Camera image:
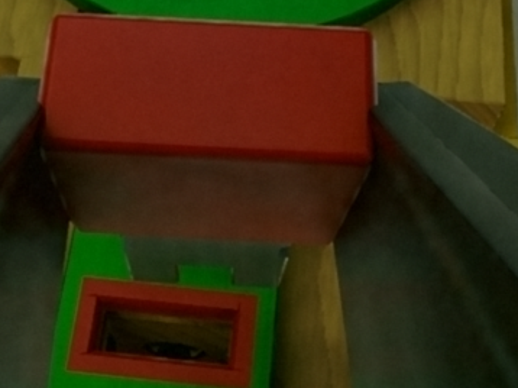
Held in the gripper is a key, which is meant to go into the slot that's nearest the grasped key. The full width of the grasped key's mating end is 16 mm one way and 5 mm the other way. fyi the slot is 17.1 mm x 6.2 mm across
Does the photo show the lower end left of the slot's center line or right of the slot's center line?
right
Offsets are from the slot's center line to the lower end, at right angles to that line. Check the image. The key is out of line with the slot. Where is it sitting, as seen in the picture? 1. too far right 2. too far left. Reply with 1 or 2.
1
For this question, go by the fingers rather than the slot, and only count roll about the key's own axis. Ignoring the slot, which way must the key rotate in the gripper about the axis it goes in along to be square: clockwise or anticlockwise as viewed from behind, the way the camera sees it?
anticlockwise
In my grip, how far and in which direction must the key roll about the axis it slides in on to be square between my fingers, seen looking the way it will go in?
2° counterclockwise
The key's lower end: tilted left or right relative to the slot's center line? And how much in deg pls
left, 1°
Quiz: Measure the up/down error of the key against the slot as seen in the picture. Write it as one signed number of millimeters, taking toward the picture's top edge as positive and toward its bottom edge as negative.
+2.8 mm
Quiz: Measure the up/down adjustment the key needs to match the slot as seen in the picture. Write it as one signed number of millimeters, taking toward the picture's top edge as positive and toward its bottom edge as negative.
-2.8 mm
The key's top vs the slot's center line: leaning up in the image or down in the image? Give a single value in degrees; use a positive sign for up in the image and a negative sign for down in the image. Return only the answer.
-4
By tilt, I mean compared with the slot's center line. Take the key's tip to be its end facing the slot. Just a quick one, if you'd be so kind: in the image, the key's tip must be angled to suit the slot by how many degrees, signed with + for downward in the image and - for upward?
+4°
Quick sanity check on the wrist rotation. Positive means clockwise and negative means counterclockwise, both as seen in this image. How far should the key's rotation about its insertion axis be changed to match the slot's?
3°
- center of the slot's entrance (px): (164, 331)
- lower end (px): (206, 270)
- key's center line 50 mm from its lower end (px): (209, 95)
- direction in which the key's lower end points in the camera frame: [-0.03, 0.44, 0.90]
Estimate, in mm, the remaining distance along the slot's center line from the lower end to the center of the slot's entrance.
Can't tell exactly from nearly end-on: roughly 7 to 20 mm. A look from the side would help.
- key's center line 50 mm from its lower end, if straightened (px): (193, 45)
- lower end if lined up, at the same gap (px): (156, 295)
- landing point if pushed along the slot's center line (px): (208, 309)
